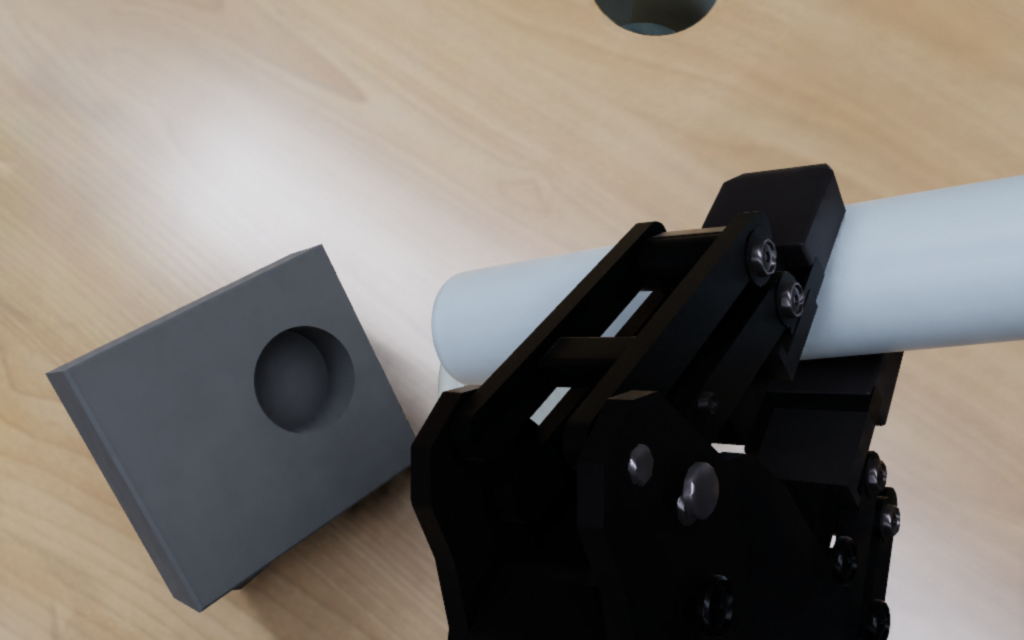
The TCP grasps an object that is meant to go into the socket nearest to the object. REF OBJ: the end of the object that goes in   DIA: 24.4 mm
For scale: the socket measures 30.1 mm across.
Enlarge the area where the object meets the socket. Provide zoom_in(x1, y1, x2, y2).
zoom_in(90, 70, 610, 590)
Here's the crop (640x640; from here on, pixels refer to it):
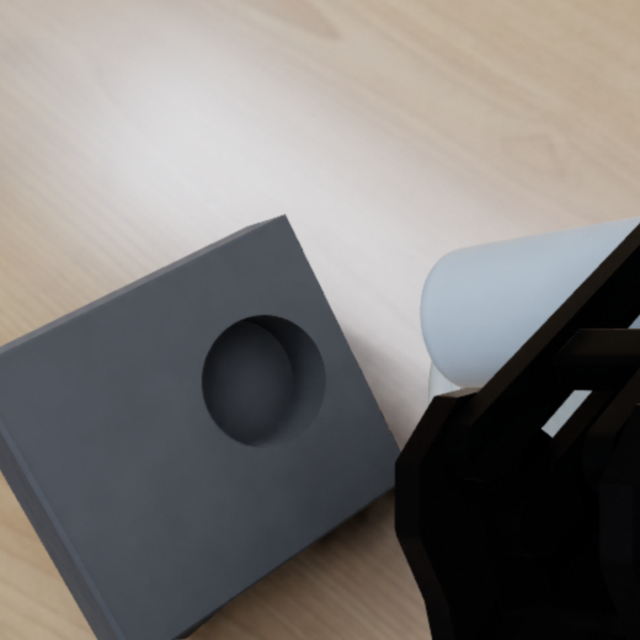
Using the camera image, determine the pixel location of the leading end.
(463, 320)
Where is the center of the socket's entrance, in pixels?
(265, 381)
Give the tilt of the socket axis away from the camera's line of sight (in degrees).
24°
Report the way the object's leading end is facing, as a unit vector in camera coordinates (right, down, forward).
[-0.80, 0.11, 0.59]
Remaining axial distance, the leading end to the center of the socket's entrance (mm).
83.7 mm
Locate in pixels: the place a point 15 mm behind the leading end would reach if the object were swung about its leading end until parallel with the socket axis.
(515, 314)
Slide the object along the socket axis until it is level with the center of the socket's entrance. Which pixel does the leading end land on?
(262, 342)
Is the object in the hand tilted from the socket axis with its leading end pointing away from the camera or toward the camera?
Toward
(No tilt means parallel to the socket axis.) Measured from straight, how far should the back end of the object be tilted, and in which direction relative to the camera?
17°, toward the camera
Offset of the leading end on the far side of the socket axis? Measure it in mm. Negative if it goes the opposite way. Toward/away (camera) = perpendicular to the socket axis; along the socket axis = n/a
-0.1
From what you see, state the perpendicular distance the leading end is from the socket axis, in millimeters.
8.8 mm
